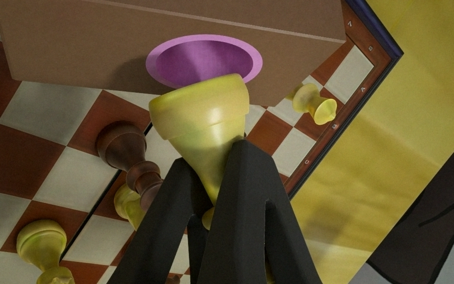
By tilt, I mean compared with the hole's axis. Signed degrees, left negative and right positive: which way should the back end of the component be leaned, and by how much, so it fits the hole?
-17°
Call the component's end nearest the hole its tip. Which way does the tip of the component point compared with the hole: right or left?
Left
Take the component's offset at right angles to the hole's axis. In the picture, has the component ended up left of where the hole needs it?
Yes
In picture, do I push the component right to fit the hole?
Yes
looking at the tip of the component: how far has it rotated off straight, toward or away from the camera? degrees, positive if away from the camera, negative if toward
-22°
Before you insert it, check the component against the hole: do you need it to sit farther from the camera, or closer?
Farther
